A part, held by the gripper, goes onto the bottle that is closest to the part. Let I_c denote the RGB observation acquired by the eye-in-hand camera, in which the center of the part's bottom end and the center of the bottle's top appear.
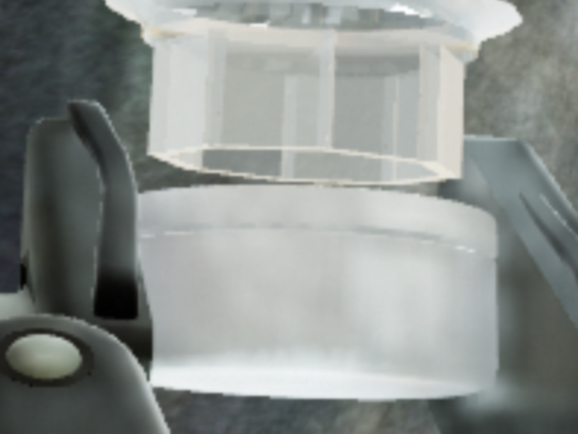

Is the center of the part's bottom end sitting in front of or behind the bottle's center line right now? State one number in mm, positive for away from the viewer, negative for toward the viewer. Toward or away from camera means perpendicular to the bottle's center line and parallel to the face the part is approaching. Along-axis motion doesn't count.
-2
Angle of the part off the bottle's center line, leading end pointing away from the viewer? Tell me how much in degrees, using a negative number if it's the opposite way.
3.3
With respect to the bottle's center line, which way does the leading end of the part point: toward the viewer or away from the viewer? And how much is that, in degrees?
Away, 3.3 deg
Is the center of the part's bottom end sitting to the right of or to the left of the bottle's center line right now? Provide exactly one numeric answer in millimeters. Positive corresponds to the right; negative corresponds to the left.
0
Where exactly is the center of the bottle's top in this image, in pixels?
(305, 166)
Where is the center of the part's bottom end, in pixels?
(297, 216)
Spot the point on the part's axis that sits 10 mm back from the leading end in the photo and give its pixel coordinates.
(296, 354)
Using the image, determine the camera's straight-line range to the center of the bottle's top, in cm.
16.2 cm
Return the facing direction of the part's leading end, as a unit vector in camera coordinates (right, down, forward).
[0.05, -0.96, 0.29]
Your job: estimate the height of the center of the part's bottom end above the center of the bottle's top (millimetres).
4 mm
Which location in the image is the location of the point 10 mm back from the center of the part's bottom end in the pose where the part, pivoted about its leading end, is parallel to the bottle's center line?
(291, 354)
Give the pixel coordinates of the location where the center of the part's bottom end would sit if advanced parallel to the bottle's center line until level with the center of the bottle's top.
(299, 163)
